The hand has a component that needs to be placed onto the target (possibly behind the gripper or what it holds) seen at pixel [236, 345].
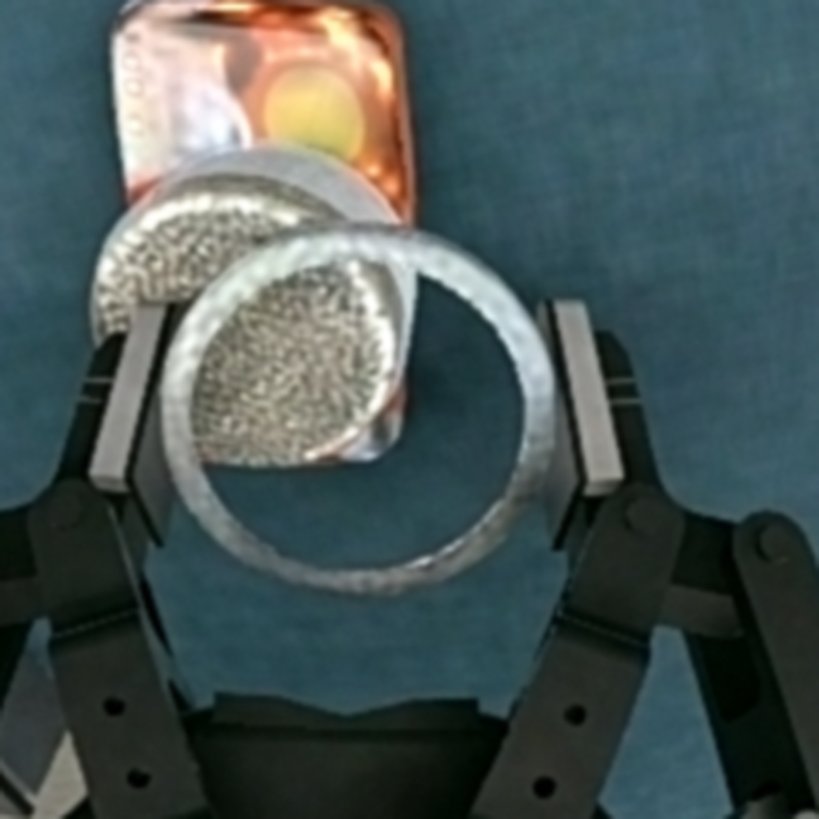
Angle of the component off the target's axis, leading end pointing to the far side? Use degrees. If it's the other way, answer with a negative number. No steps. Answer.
+16
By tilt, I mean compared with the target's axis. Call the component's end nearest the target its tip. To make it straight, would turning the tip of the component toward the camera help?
Yes
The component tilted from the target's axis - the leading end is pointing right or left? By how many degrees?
0°
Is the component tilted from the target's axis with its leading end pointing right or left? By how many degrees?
0°
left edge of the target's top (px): [90, 290]
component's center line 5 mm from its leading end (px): [357, 422]
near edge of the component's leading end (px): [425, 231]
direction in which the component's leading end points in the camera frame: [0.06, -0.11, 0.99]
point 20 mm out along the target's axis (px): [203, 411]
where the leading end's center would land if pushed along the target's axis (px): [365, 379]
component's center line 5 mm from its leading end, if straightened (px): [354, 429]
